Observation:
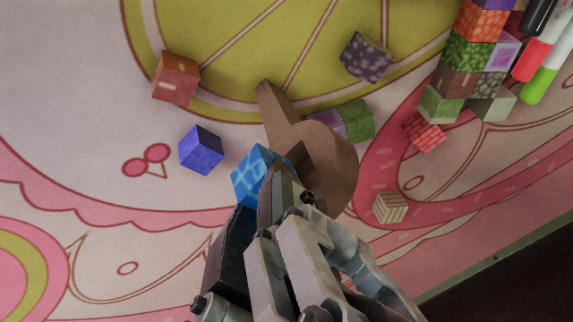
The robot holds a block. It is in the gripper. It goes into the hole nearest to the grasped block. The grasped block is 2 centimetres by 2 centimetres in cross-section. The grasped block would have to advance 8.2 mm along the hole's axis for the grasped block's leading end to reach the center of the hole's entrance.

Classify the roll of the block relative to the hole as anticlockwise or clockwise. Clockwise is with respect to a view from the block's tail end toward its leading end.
Anticlockwise

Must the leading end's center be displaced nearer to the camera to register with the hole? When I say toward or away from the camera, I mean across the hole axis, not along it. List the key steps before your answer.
Leading end at [282, 189], hole at [292, 168]
Gap along the axis ≈ 8.2 mm
Pushed straight in, it lands at [295, 196]
Its miss has a component of 16.3 px nearer to the camera
Scale that way ≈ 1.38 px/mm
Offset = 16.3 / 1.38 = 11.8 mm
=> No

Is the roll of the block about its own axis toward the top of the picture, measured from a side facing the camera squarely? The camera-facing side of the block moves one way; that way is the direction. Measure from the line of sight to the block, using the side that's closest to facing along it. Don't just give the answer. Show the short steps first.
Across its leading end, its midline runs from [269, 204] to [297, 173]
Square to the camera, that would run from [273, 210] to [292, 168]
So it's rolled about 27° toward the bottom of the picture
=> No

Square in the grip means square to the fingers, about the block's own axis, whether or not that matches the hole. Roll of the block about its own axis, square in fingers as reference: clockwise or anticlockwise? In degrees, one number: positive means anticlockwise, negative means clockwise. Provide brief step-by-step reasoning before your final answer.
Across its leading end, its midline runs from [269, 204] to [297, 173]
Square in the fingers, that would run from [268, 204] to [297, 173]
So it's rolled about 2° anticlockwise
=> 2

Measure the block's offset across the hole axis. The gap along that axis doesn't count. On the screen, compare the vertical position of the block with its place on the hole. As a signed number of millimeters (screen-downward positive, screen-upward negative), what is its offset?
+10.6 mm

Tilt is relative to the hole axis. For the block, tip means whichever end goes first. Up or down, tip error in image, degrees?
Up 2°

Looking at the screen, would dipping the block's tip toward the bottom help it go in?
Yes

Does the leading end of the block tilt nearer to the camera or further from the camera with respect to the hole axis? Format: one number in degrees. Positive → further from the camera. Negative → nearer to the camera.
-3

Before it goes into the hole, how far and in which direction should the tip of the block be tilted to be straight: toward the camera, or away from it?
3° away from the camera
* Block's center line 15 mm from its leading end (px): [256, 176]
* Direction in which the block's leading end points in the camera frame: [0.73, 0.39, 0.56]
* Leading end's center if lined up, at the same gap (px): [280, 161]
